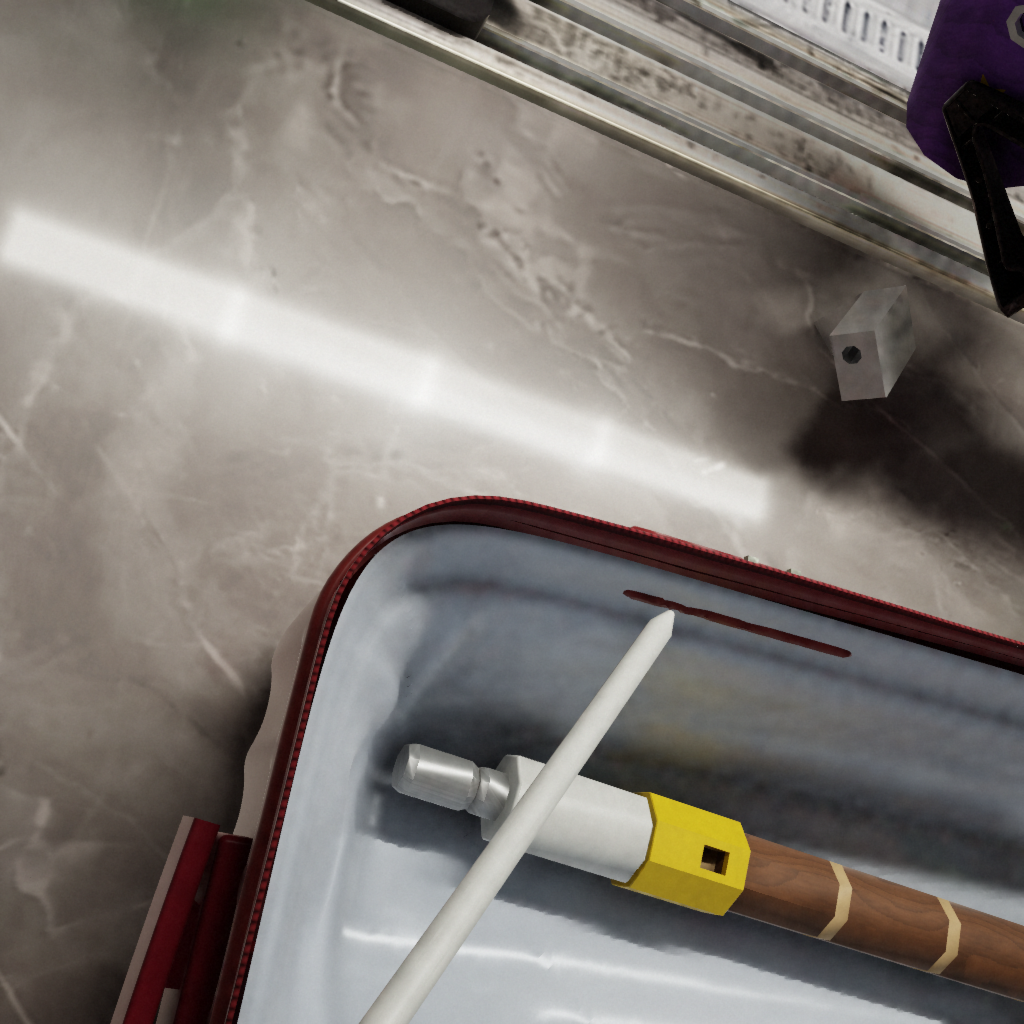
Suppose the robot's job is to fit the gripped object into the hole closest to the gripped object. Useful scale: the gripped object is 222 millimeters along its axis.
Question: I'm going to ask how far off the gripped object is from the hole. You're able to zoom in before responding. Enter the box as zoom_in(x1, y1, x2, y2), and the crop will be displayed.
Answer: zoom_in(494, 270, 1024, 800)
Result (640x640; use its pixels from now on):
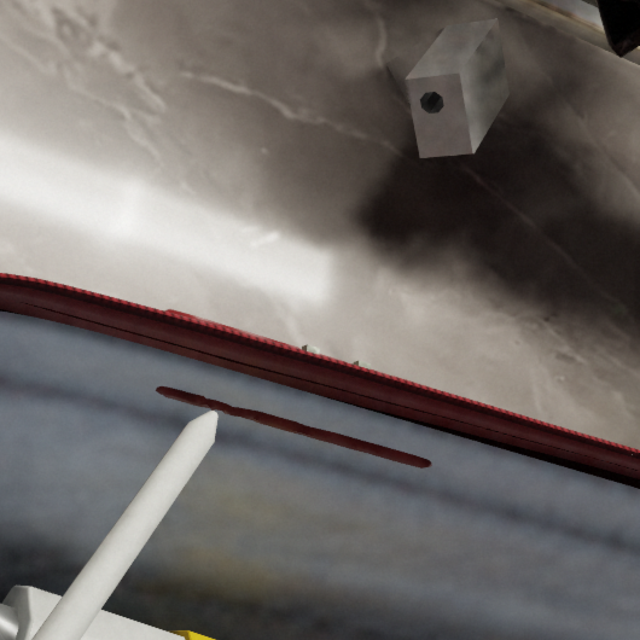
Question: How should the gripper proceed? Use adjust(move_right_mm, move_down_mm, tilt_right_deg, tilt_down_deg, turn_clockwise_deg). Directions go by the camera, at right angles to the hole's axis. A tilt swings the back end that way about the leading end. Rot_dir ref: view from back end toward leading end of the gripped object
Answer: adjust(-3.0, 5.7, -1, 2, 0)
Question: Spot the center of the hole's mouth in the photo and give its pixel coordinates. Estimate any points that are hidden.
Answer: [431, 102]
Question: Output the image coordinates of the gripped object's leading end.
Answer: [213, 414]
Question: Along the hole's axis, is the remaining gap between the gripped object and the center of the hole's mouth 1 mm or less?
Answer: No
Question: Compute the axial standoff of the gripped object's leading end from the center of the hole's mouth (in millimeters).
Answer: 183.5 mm
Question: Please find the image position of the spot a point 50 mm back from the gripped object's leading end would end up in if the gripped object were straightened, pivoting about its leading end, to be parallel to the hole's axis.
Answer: [101, 572]
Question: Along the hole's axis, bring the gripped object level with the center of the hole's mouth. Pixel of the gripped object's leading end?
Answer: [445, 87]
